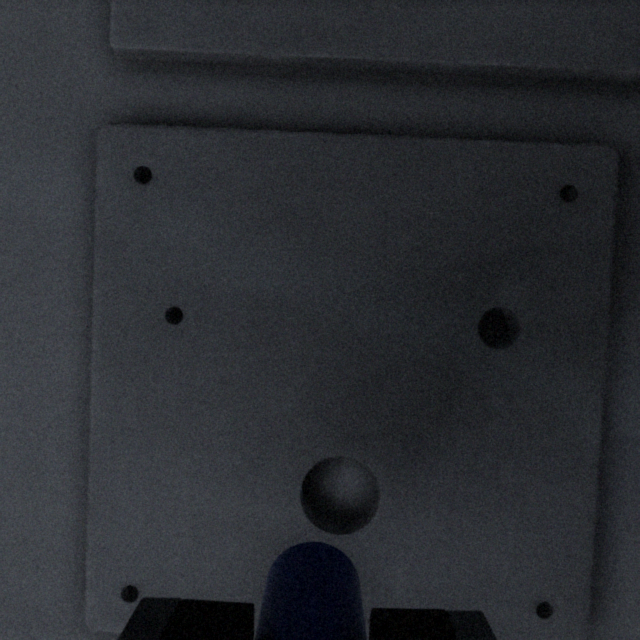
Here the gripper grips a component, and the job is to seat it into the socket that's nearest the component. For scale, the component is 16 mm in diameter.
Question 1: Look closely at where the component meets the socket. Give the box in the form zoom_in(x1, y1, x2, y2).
zoom_in(160, 360, 440, 640)
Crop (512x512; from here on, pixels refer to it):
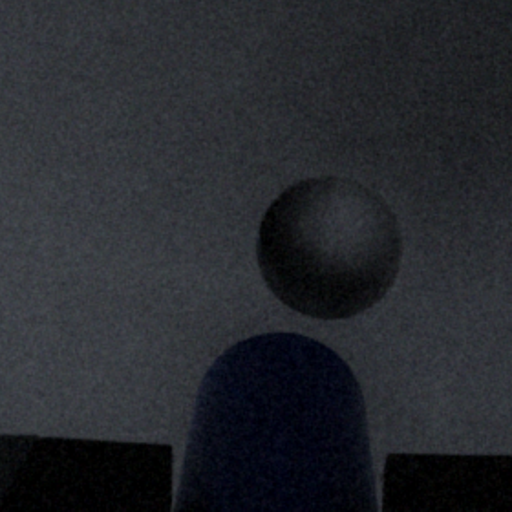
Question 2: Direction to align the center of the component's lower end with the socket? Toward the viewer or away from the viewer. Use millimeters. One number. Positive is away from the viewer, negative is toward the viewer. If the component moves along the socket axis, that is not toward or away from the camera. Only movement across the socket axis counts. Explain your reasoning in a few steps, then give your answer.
Leading end at (279, 414), socket at (330, 247)
Gap along the axis ≈ 29.3 mm
Pushed straight in, it lands at (281, 298)
Its miss has a component of 48.8 px away from the viewer
Scale that way ≈ 8.32 px/mm
Offset = 48.8 / 8.32 = 5.9 mm
=> -5.9
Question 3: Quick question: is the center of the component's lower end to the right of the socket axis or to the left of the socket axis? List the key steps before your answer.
Leading end at (279, 414), socket at (330, 247)
Gap along the axis ≈ 29.3 mm
Pushed straight in, it lands at (281, 298)
Its miss has a component of 51.7 px to the left
Scale that way ≈ 8.45 px/mm
Offset = 51.7 / 8.45 = 6.1 mm
=> Left
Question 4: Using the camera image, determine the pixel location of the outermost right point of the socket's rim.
(403, 244)
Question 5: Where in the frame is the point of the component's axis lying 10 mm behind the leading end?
(277, 469)
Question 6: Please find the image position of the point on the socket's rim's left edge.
(257, 251)
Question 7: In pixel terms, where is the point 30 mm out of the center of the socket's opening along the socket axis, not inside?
(342, 352)
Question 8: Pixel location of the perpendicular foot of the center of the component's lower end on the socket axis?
(342, 349)
